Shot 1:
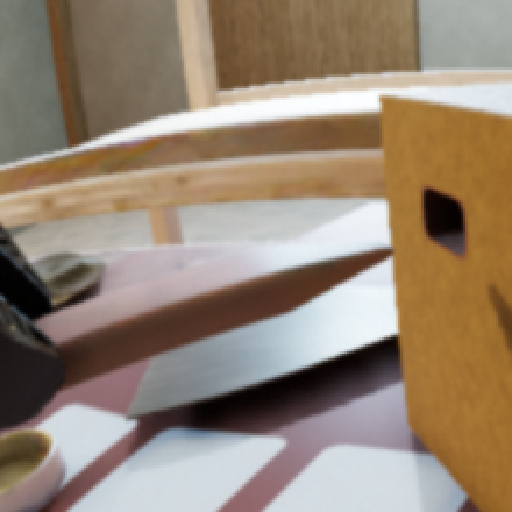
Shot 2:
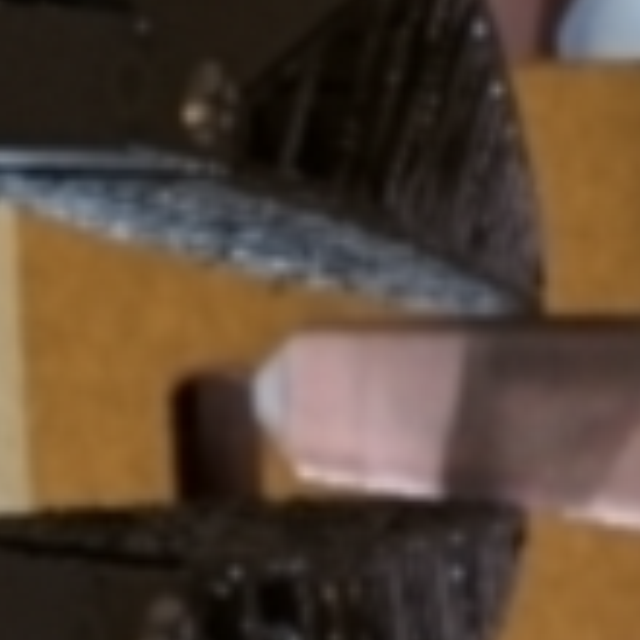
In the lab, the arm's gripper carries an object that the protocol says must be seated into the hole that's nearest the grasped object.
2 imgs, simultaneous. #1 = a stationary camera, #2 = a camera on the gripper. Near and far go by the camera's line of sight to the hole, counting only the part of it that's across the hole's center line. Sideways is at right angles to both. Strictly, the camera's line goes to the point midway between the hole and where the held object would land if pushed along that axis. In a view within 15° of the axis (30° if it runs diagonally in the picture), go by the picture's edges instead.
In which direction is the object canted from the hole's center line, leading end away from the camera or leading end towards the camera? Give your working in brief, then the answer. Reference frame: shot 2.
Leading end at (259, 393)
50 mm back along its center line: (430, 404)
If it were straight, that would be at (434, 449)
The difference has a component of 17.9 px towards the camera
At about 9.49 px/mm, that's 17.9 / 9.49 = 1.9 mm
Its tail end leans asin(1.9 / 50) = 2° that way, so its leading end points away from the camera
Answer: Away
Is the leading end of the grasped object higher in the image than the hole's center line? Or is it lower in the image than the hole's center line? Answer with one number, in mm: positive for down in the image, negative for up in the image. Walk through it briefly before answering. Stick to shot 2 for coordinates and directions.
Leading end at (259, 393), hole at (217, 455)
Gap along the axis ≈ 14.2 mm
Pushed straight in, it lands at (220, 381)
Its miss has a component of 70.9 px up in the image
Scale that way ≈ 8.4 px/mm
Offset = 70.9 / 8.4 = 8.4 mm
Answer: -8.4
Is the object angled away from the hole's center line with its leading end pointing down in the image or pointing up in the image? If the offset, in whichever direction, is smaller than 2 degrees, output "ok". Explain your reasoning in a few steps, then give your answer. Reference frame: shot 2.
Leading end at (259, 393)
50 mm back along its center line: (430, 404)
If it were straight, that would be at (434, 449)
The difference has a component of 41.0 px up in the image
At about 10.56 px/mm, that's 41.0 / 10.56 = 3.9 mm
Its tail end leans asin(3.9 / 50) = 4° that way, so its leading end points down in the image
Answer: Down
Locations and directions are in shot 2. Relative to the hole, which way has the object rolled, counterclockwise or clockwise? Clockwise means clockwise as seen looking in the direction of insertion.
Clockwise
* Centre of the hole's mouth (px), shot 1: (443, 220)
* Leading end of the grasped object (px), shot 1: (390, 248)
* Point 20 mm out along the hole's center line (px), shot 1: (345, 239)
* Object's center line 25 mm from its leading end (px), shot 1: (257, 283)
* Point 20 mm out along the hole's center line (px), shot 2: (273, 478)
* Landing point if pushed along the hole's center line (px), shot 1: (462, 235)
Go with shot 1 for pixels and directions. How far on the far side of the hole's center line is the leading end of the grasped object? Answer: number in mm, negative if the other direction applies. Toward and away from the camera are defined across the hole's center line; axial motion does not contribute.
-8.2
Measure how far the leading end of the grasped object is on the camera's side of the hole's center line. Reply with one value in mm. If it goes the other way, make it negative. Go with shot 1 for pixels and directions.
8.2
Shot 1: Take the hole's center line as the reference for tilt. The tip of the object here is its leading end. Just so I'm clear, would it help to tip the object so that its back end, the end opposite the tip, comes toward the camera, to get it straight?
No
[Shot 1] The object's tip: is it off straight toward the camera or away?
Away, by 5°.
